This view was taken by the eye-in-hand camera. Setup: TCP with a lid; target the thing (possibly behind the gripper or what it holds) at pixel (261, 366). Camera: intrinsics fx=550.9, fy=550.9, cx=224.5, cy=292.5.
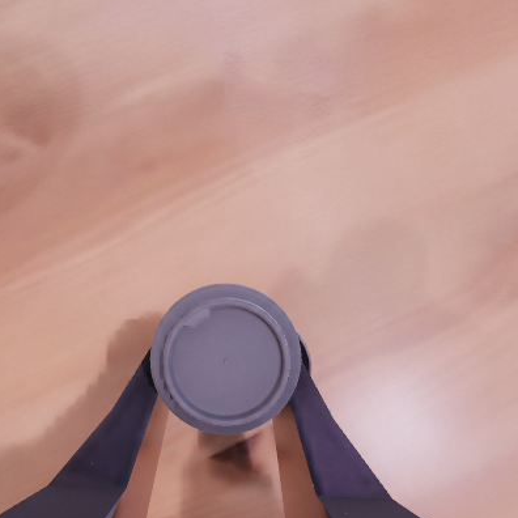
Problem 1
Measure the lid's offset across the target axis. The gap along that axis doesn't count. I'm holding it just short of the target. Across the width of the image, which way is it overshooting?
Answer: To the left.
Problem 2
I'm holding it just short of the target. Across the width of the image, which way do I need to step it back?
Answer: To the right.
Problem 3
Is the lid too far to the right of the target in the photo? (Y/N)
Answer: N
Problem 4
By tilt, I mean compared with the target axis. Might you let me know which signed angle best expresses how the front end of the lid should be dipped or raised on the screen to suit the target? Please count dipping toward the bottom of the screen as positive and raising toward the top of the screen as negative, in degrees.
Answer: +13°
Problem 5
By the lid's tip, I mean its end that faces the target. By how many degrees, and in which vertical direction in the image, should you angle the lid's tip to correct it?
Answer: 13° down
